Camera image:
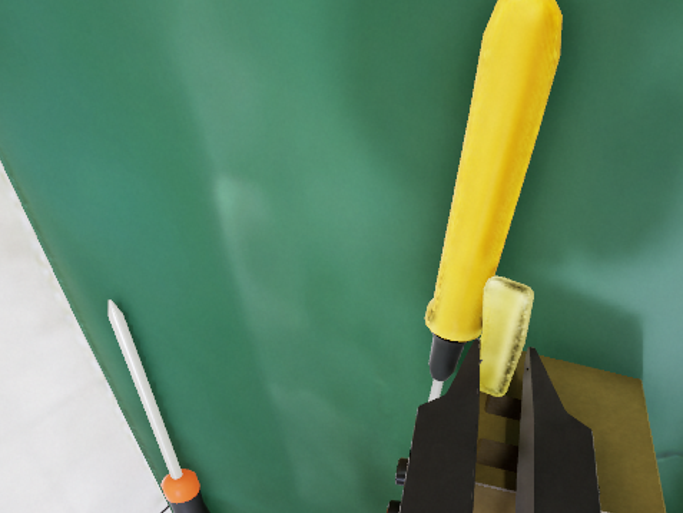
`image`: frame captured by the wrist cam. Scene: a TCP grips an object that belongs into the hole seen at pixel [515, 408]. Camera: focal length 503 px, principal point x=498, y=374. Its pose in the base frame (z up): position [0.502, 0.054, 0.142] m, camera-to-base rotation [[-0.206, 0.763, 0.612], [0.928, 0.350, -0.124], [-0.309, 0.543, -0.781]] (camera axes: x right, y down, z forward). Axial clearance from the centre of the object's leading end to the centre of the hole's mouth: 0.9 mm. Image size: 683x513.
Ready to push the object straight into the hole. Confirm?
No. Turn the object 8° counterclockwise, as seen from its rear end. Shift the object 9.4 mm right and 3.4 mm toward the camera. Then guide it straight in.
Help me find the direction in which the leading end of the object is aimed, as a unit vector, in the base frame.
[1.00, 0.00, 0.00]
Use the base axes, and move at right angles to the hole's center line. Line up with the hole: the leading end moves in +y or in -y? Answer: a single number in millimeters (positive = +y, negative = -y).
9.7
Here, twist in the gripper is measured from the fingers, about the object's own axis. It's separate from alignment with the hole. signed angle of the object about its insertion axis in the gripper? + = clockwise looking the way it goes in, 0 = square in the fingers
+13°
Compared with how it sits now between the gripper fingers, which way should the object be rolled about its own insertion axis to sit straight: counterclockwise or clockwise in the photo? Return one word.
counterclockwise
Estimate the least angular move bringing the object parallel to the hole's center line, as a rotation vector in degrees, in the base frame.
[0, 0, 0]
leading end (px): x=487, y=390
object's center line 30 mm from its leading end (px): x=510, y=301
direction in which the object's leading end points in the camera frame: [-0.21, 0.76, 0.61]
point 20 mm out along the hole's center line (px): x=533, y=353
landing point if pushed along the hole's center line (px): x=486, y=392
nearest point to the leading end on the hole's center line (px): x=516, y=406
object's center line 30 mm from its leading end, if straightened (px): x=510, y=301
